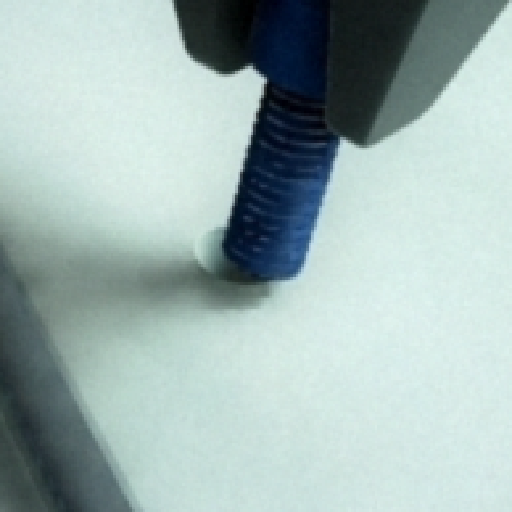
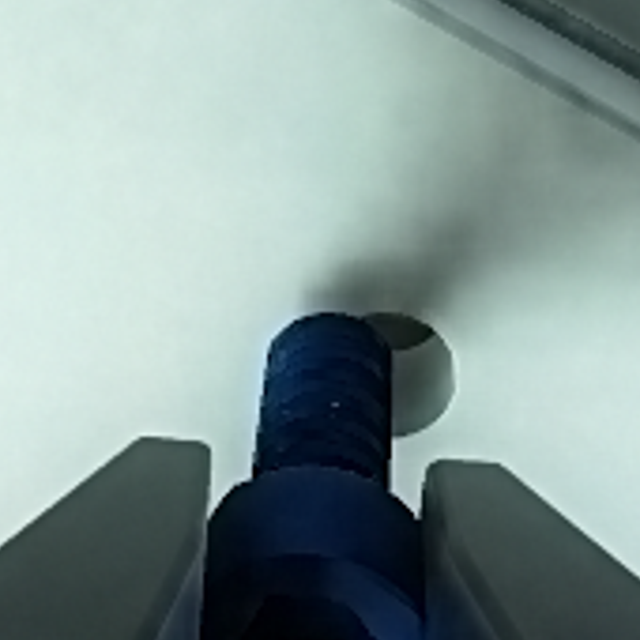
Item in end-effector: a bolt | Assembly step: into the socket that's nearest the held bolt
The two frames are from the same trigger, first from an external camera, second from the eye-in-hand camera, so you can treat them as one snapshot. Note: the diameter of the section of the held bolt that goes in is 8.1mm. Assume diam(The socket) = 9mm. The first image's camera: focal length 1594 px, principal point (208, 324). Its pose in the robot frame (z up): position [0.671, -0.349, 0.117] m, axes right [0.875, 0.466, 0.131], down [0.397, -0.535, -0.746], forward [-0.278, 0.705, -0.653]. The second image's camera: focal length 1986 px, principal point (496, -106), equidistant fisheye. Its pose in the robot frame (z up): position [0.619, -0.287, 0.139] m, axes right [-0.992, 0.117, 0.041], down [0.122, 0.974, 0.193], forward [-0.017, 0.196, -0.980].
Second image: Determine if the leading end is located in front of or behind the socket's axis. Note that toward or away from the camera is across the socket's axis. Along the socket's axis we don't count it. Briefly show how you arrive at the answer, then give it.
The second image: leading end at (329, 360), socket at (386, 377)
The first image: leading end at (261, 258), socket at (241, 253)
Let g be the gap along the axis, d the offset away from the second image's camera, and s the offset to the right in the second image
s ≈ -3.7 mm
In the second image it looks -0.9 mm out along the axis: 0.42 g + 0.91 d + 0.03 s = -0.9
In the first image it looks -0.1 mm out along the axis: 0.79 g + 0.52 d + 0.32 s = -0.1
Solving: g = 2.8 mm, d = -2.2 mm
=> In front

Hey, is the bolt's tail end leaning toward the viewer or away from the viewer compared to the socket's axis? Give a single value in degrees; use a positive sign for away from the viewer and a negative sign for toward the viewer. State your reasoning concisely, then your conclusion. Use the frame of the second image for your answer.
If it were straight, the bolt would be seen about 25° from end-on
It's seen about 32° from end-on
Its tail end leans 32 - 25 = 7° away from the viewer, so its leading end points toward the viewer
=> 7

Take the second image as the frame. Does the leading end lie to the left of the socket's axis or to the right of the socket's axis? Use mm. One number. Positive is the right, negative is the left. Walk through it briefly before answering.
Leading end at (329, 360), socket at (386, 377)
Gap along the axis ≈ 2.9 mm
Pushed straight in, it lands at (331, 342)
Its miss has a component of 57.2 px to the left
Scale that way ≈ 15.29 px/mm
Offset = 57.2 / 15.29 = 3.7 mm
=> -3.7
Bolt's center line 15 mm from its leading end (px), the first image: (300, 121)
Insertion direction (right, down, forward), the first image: [-0.13, 0.75, 0.65]
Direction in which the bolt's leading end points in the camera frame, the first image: [-0.21, 0.80, 0.56]
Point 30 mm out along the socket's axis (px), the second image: (381, 617)
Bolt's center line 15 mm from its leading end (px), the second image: (319, 498)
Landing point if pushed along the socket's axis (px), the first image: (257, 281)

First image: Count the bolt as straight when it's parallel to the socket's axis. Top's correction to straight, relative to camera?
7° toward the camera.

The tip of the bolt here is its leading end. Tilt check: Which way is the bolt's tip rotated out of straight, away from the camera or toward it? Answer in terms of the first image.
The tip is rotated 7° toward the camera.
